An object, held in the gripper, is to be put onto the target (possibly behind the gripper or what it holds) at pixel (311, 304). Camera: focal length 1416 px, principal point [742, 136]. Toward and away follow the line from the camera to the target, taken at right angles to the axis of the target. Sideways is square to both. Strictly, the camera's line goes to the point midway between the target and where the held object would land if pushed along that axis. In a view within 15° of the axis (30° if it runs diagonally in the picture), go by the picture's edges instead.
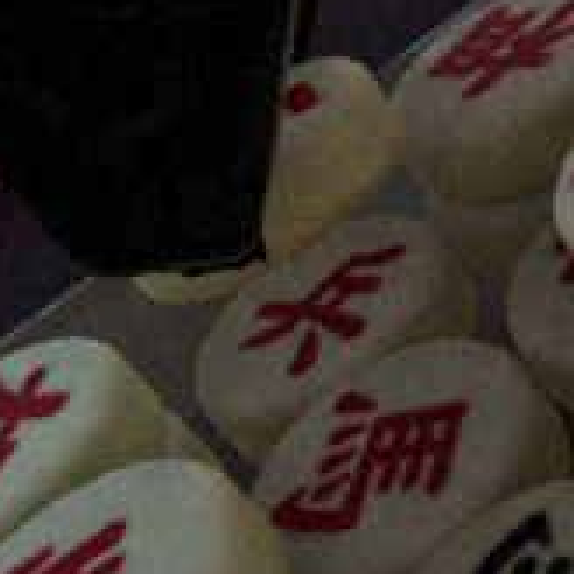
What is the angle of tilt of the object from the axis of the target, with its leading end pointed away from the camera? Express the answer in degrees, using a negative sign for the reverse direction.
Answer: -8.1
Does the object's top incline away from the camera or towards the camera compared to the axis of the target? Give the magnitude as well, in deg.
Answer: Away, 8.1 degrees
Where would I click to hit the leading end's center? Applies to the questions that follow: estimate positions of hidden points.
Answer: [283, 214]
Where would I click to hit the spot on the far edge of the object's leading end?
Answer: [256, 183]
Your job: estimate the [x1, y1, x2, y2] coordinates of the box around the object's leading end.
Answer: [153, 127, 411, 311]
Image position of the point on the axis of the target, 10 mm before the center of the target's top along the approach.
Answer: [250, 228]
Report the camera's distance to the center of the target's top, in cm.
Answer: 14.0 cm
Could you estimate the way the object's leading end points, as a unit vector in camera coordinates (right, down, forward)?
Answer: [0.43, 0.80, 0.41]
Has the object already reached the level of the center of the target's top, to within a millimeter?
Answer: No
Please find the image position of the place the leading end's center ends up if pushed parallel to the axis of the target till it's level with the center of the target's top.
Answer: [342, 288]
